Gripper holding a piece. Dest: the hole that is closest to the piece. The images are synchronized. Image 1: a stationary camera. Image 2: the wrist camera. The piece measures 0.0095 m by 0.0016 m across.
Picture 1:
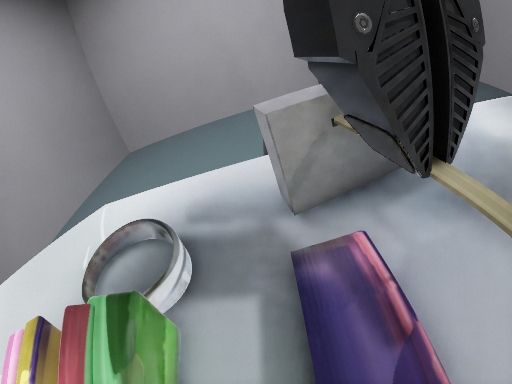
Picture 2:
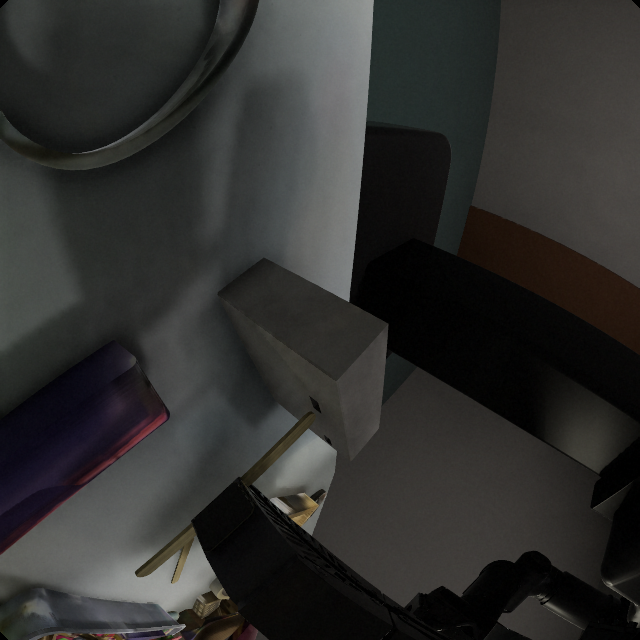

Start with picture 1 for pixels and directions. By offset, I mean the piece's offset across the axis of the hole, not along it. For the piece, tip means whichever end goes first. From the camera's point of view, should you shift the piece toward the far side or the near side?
The far side
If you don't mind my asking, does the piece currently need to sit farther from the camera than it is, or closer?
farther
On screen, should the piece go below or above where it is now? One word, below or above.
below
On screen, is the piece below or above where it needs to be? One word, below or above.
above
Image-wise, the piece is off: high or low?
High
